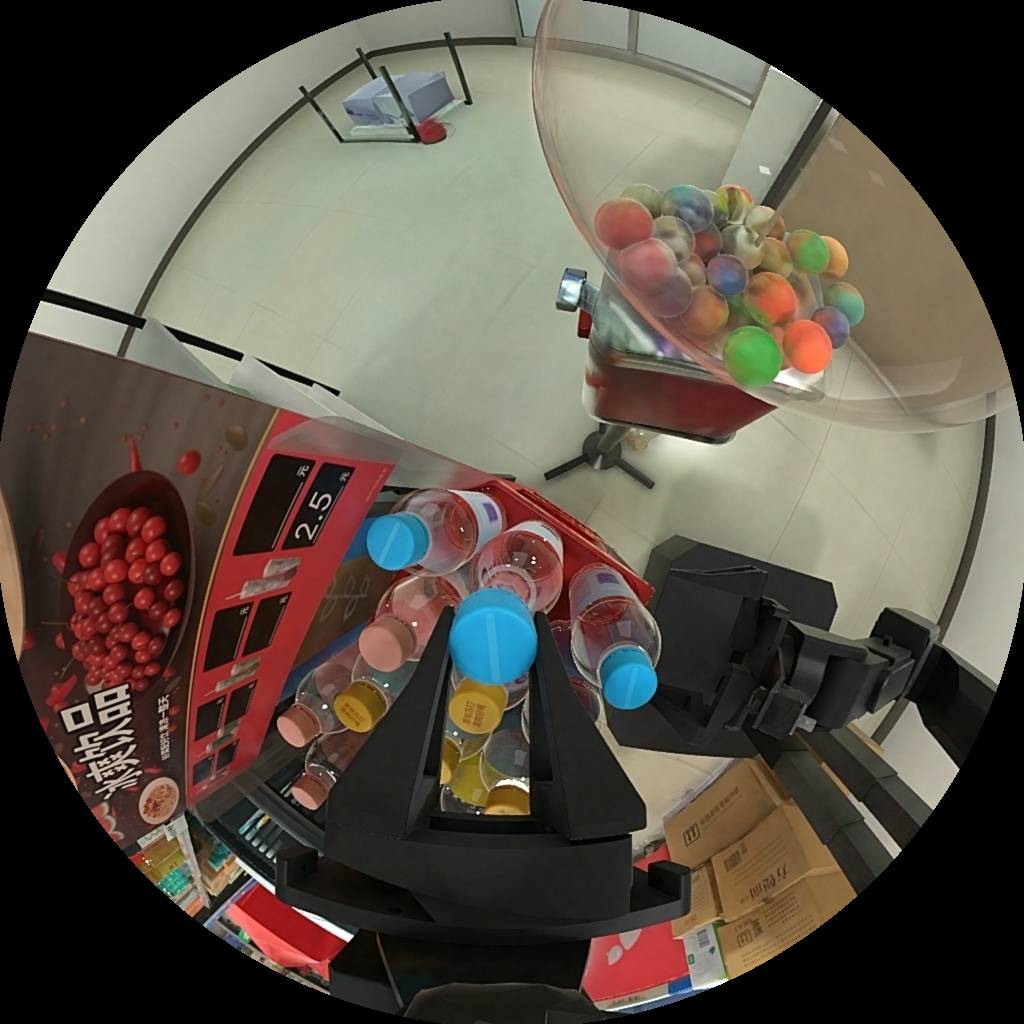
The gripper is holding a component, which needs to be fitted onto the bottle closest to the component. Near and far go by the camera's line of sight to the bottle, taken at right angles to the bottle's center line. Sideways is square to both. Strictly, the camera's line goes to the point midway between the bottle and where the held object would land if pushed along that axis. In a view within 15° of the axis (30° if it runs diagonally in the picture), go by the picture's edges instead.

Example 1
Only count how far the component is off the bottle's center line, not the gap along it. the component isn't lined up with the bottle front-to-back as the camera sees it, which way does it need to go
back, away from the camera
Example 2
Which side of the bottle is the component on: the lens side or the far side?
the lens side
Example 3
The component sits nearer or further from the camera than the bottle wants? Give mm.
Nearer, 5.5 mm.
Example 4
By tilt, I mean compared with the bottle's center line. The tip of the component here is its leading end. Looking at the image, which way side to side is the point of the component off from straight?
Left
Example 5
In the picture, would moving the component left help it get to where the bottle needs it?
Yes
